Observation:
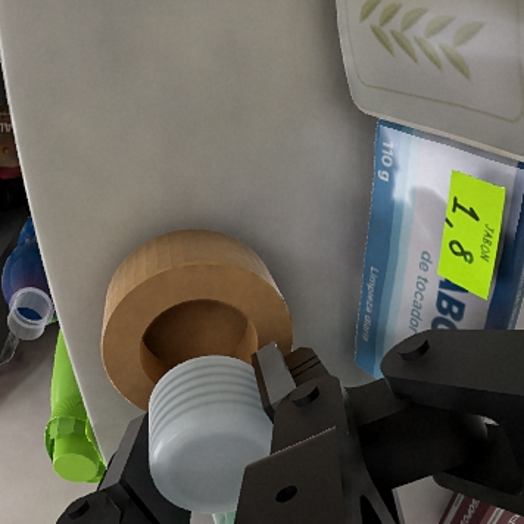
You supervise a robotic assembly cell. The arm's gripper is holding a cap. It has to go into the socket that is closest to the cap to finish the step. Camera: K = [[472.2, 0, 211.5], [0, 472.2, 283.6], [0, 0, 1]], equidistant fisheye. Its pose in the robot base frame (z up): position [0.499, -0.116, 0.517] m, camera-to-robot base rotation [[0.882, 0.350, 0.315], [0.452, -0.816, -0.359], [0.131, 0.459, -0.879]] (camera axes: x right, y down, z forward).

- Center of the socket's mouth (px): (199, 351)
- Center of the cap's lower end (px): (210, 409)
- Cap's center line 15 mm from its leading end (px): (217, 448)
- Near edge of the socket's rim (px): (189, 300)
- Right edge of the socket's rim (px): (258, 340)
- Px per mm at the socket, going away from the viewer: 3.1
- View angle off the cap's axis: 37 degrees
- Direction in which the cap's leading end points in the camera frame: [-0.10, -0.36, 0.93]
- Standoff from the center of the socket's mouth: 14.6 mm
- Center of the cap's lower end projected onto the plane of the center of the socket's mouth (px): (203, 372)
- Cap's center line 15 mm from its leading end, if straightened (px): (219, 454)

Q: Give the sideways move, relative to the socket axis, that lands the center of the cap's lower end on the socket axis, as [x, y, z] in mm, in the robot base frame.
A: [-4.1, 5.7, 0.0]

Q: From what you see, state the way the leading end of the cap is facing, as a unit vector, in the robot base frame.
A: [0.08, -0.09, -0.99]

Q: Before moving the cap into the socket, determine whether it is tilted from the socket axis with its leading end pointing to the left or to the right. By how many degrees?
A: 1 degree right

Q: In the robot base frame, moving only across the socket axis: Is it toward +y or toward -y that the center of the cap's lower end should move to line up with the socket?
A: +y

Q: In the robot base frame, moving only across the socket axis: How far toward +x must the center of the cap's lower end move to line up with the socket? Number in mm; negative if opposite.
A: -4.1

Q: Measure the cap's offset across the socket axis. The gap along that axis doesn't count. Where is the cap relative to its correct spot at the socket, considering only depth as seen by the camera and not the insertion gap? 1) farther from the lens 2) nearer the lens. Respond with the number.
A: 1

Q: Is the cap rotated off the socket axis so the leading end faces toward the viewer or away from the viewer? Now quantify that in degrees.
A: 7 degrees away

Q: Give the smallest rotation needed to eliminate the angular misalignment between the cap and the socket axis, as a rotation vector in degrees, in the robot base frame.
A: [5, 4, 0]
